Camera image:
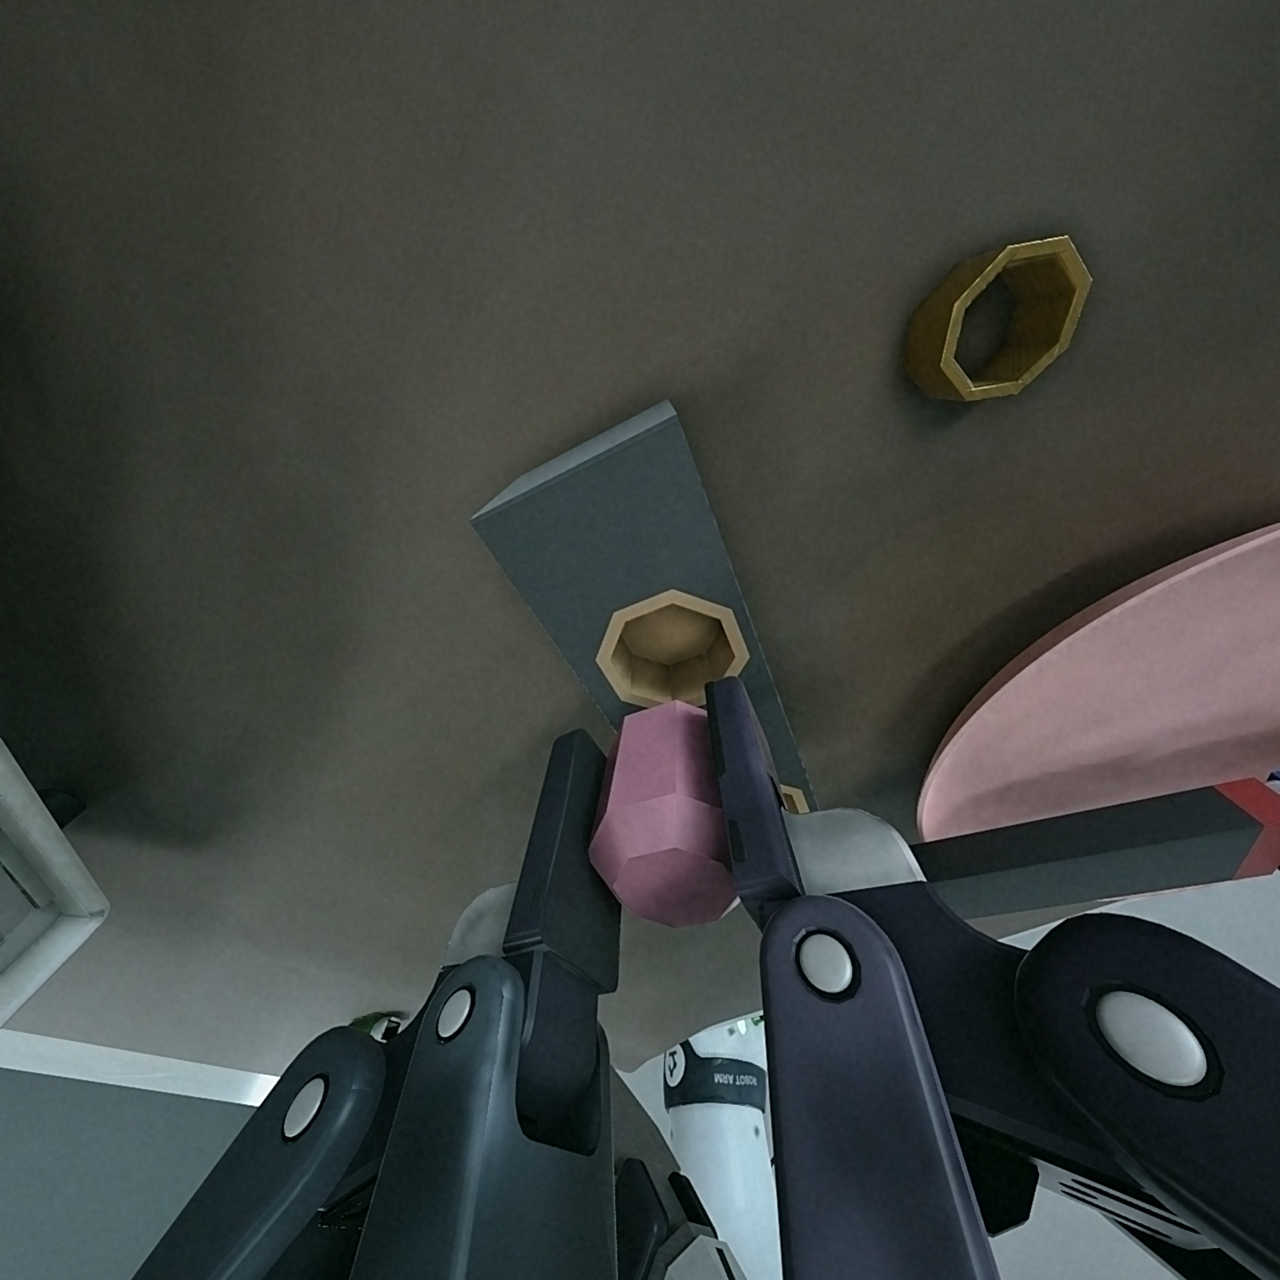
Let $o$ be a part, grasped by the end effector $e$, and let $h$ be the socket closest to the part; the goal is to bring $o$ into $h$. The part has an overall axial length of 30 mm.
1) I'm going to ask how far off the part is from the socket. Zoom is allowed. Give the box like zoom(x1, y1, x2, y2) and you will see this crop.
zoom(410, 450, 880, 920)
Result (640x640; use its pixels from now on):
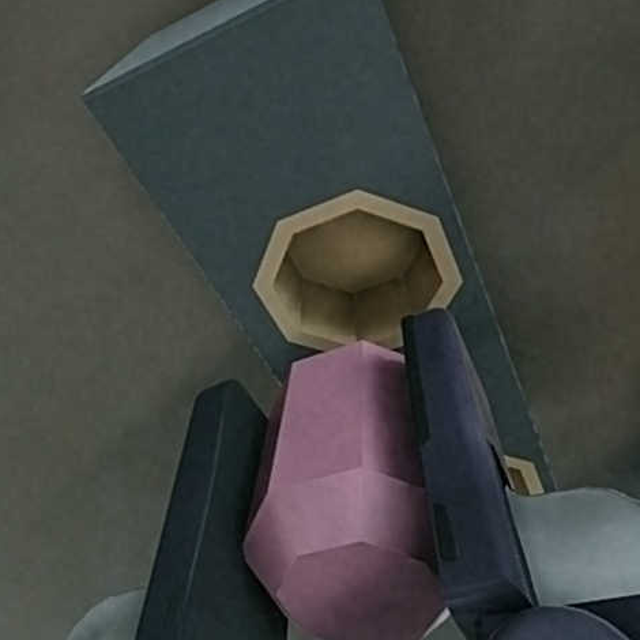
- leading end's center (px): [362, 417]
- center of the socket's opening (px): [357, 284]
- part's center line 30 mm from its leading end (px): [360, 599]
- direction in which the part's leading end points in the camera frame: [0.08, -0.43, 0.90]
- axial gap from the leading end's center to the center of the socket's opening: 22.5 mm
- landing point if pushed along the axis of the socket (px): [355, 326]
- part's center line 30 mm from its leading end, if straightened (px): [376, 621]

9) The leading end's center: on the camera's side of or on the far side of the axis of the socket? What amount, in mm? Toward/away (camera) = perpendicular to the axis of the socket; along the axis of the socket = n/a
far side, 10.2 mm

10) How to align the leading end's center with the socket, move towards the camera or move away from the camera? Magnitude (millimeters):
towards, 10.2 mm

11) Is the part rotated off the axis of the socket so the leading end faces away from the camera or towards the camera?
away

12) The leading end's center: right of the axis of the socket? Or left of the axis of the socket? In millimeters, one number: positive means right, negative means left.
-0.9

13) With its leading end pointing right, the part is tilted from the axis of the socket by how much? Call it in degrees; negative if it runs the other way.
3
